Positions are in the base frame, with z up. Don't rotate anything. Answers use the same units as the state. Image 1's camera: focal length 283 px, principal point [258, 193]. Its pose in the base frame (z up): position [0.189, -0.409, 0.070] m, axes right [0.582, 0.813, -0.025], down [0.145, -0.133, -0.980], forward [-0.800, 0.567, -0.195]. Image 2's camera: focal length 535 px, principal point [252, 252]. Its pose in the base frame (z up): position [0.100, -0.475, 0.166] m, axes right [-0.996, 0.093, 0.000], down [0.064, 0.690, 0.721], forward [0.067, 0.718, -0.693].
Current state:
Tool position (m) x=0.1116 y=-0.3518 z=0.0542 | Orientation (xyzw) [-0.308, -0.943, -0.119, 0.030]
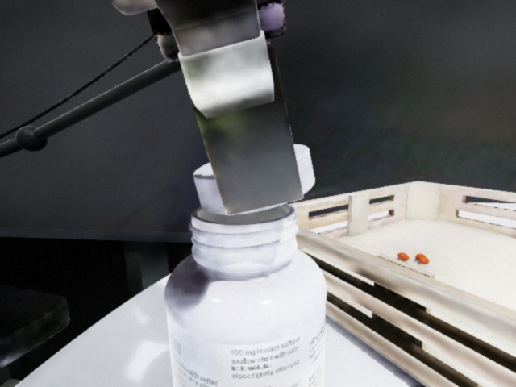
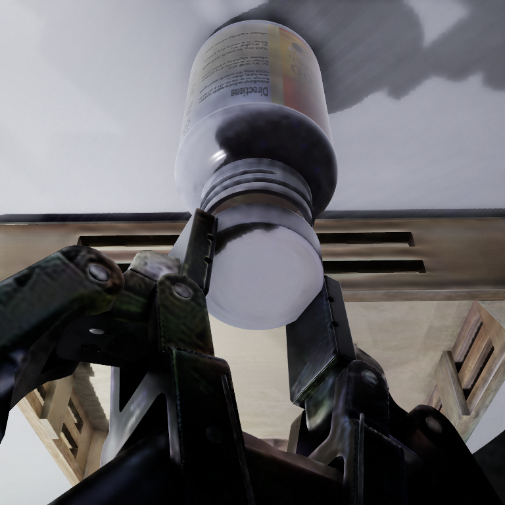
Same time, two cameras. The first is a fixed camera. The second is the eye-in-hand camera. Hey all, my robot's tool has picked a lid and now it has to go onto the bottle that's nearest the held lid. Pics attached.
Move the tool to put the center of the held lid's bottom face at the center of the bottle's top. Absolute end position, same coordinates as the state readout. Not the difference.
x=0.1113 y=-0.3575 z=0.0481
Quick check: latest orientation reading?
[-0.308, -0.943, -0.119, 0.030]
